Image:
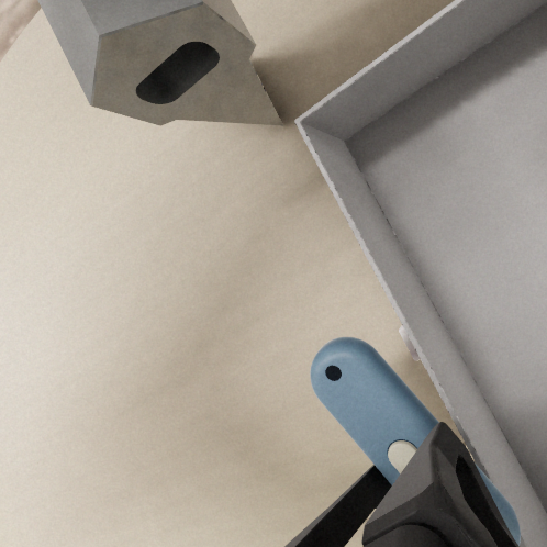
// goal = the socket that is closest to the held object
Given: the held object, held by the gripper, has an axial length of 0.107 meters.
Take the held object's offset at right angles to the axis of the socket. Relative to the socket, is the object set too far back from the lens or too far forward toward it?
Too far back from the lens, 13.6 mm.
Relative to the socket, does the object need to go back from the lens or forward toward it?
Forward toward the lens, 13.6 mm.
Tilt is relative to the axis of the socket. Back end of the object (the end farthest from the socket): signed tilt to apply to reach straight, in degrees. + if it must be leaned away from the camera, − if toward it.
-2°
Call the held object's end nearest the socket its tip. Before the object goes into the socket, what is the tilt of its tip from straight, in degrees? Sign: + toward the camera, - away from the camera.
+2°
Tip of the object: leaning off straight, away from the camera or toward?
Toward
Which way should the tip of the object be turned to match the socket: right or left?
Right
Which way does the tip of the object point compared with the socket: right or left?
Left
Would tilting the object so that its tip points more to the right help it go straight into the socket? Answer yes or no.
yes
